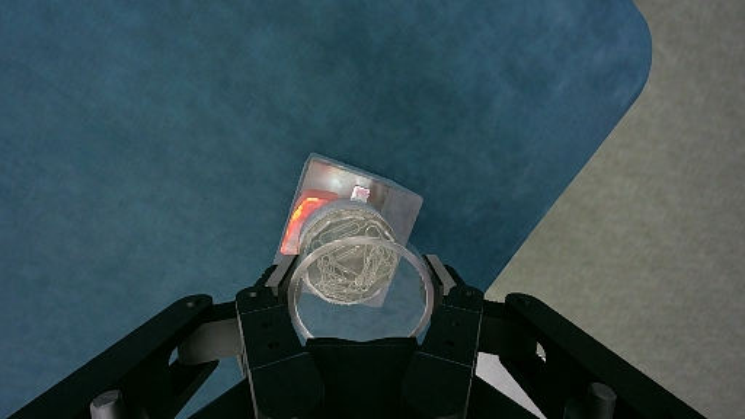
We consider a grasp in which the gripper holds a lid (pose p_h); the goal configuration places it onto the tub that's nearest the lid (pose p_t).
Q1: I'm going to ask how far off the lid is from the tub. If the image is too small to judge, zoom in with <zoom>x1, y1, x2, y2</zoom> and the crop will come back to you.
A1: <zoom>280, 140, 490, 350</zoom>
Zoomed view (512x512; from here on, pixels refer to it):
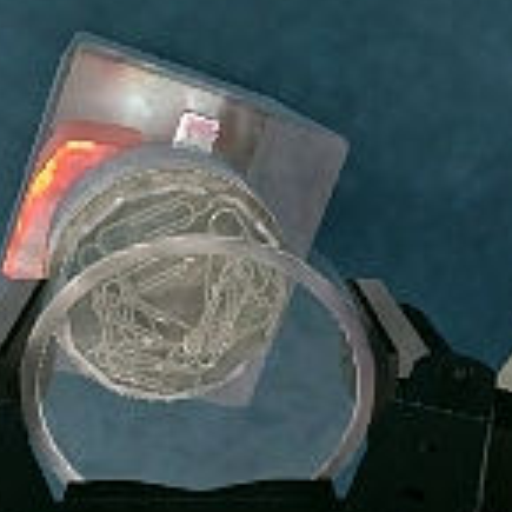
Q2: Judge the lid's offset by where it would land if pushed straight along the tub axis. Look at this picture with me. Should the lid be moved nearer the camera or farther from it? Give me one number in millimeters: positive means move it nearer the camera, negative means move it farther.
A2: -2.6 mm
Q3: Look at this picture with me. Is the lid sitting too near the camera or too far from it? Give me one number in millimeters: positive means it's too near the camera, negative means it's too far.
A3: +2.6 mm
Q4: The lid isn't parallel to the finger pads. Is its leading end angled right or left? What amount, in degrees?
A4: 0°
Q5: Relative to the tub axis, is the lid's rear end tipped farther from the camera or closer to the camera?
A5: farther
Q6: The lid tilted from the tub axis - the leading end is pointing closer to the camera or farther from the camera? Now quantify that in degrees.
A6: closer, 4°
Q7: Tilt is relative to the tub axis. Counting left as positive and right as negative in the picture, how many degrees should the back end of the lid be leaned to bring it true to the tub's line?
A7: -10°
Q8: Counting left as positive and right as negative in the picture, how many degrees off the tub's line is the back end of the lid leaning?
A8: 10°
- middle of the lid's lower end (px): (199, 357)
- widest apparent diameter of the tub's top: 233 px
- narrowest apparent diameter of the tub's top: 210 px
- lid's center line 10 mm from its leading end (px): (199, 391)
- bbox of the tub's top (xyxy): [56, 183, 286, 399]
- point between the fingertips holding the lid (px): (199, 326)
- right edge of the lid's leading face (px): (359, 319)
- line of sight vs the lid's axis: 35°
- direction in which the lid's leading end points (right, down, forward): [-0.03, -0.35, 0.94]
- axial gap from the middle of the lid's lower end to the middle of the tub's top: 35.7 mm
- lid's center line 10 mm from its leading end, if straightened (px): (208, 384)
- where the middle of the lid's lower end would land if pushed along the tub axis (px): (175, 284)
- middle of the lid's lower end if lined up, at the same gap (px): (197, 371)
